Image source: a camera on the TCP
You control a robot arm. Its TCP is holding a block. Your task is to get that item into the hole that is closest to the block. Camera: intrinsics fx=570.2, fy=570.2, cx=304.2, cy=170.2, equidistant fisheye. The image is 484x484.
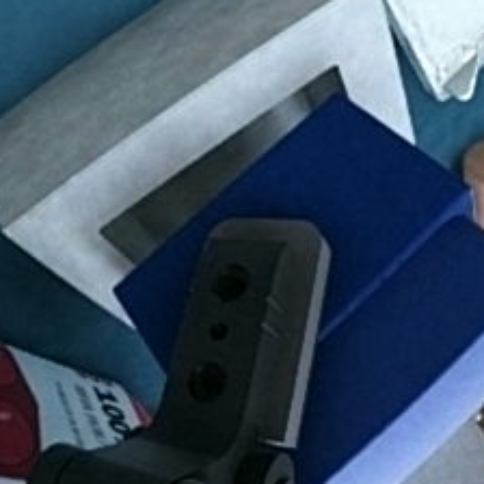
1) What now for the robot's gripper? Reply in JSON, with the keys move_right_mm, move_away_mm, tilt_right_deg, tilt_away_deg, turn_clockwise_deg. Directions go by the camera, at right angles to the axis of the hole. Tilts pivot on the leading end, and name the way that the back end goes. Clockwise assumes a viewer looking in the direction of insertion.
{"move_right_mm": 2.8, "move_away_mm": -0.4, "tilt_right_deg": -7, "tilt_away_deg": 0, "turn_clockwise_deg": 2}
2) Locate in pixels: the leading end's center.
(277, 253)
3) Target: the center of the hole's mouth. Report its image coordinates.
(266, 219)
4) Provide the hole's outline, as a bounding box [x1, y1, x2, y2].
[96, 62, 386, 332]
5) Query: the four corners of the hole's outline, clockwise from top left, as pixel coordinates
(96, 231), (337, 62), (386, 210), (215, 332)
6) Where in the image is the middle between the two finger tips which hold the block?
(324, 302)
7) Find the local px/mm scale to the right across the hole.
3.9
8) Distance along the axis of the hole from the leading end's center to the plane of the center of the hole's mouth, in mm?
10 mm
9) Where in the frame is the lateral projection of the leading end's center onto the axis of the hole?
(285, 246)
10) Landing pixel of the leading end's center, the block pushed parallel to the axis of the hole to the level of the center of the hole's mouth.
(257, 227)
